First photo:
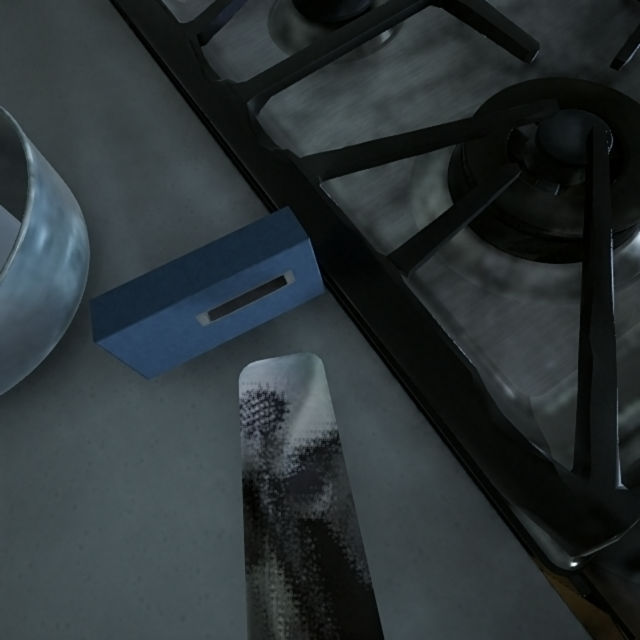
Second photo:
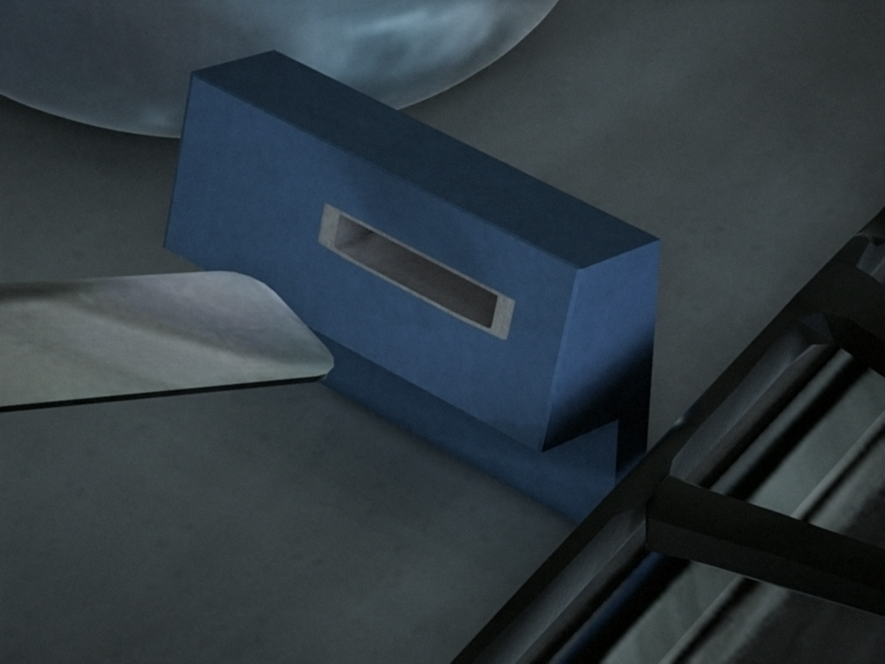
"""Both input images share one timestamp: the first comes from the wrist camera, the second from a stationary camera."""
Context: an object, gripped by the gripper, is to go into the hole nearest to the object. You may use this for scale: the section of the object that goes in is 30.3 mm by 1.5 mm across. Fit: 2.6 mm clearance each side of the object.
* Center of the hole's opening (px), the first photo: (247, 298)
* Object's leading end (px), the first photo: (279, 357)
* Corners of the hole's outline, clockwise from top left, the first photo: (203, 313), (283, 274), (288, 284), (210, 322)
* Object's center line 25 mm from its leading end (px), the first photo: (287, 422)
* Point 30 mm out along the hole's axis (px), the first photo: (272, 355)
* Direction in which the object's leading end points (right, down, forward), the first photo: [-0.17, -0.77, 0.61]
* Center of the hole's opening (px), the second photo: (414, 271)
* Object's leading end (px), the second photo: (300, 322)
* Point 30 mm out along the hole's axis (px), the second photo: (299, 312)
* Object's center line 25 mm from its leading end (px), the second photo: (173, 334)
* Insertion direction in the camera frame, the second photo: [0.62, -0.24, 0.75]
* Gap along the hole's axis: 32 mm
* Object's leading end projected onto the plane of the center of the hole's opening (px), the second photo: (422, 278)
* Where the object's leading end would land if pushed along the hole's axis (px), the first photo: (251, 296)

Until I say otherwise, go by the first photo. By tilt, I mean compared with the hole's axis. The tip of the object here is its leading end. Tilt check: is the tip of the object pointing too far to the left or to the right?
right

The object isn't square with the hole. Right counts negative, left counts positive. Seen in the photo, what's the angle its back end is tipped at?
14°

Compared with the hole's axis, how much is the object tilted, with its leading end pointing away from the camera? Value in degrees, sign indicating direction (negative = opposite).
3

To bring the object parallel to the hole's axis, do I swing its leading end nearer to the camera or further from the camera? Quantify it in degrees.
3° nearer

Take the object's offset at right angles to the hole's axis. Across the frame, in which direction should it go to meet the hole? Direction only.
left

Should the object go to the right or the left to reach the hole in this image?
The left

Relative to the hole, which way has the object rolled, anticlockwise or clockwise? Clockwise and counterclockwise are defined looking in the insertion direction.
Clockwise

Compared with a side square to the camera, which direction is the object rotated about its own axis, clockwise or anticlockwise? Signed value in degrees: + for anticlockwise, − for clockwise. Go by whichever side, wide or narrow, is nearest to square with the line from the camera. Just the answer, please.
5

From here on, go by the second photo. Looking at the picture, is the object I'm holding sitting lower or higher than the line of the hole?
lower

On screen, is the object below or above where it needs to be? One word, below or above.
below
